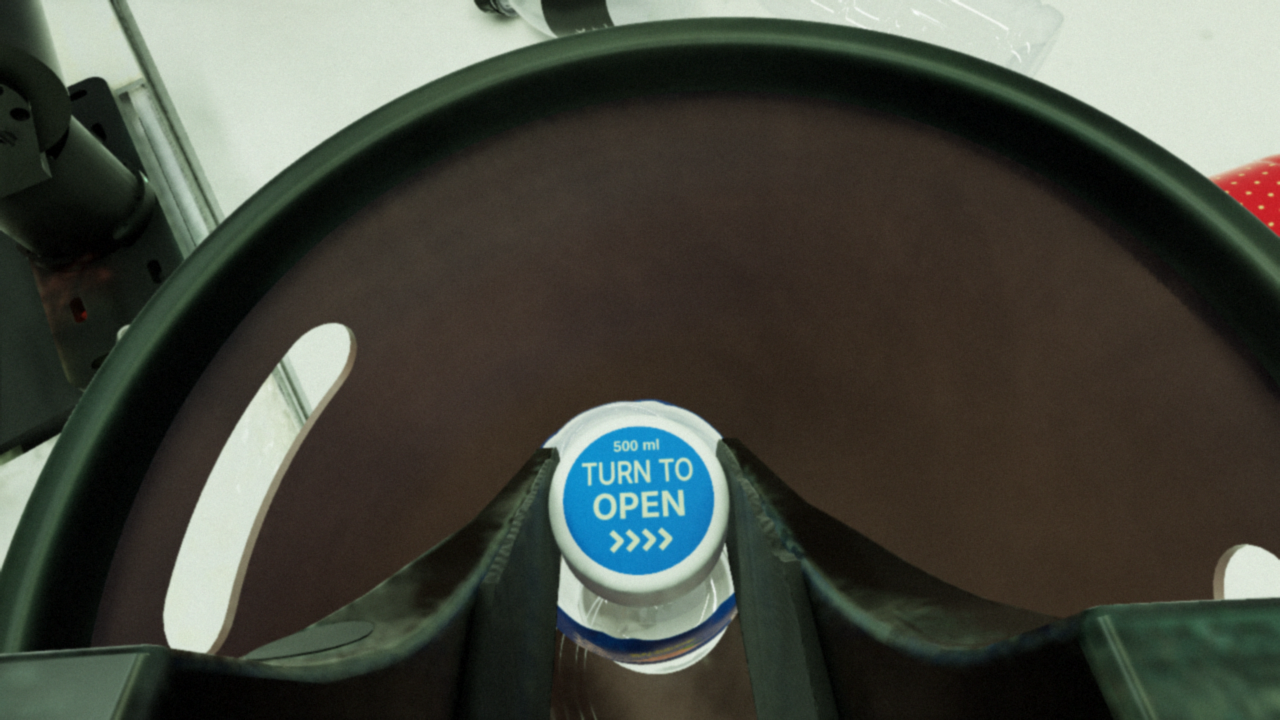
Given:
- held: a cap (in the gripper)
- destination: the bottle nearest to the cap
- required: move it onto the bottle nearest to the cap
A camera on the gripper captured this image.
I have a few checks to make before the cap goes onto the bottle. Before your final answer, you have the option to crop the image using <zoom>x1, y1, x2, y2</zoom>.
<zoom>400, 240, 880, 720</zoom>
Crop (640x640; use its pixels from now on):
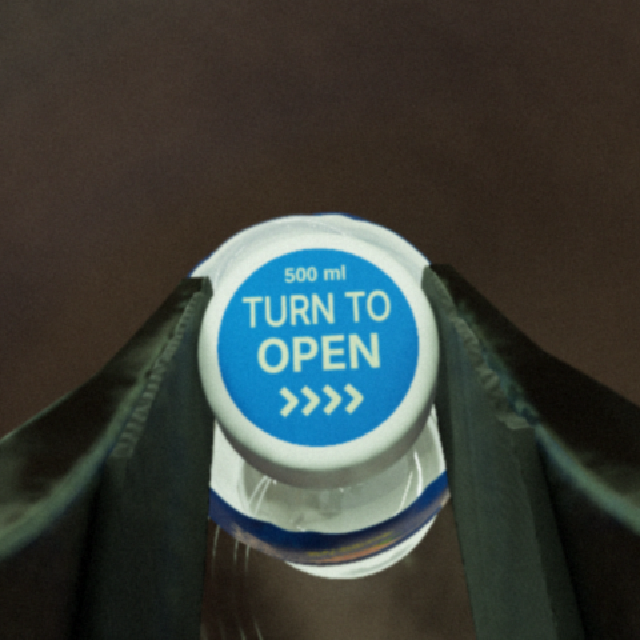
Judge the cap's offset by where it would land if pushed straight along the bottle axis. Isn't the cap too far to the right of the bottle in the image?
Yes
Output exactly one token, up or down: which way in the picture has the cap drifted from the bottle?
down
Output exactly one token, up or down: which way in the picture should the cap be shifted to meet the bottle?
up
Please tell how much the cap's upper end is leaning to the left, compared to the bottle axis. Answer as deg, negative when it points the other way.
-1.2
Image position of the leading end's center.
[321, 371]
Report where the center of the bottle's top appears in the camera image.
[296, 297]
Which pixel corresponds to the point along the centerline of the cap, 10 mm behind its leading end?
[319, 353]
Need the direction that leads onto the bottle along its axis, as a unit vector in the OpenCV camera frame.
[0.06, 0.41, 0.91]
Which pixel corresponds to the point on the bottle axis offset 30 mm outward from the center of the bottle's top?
[276, 223]
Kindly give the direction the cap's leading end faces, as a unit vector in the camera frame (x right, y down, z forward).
[0.04, 0.42, 0.91]
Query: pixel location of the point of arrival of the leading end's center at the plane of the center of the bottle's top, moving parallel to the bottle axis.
[322, 373]
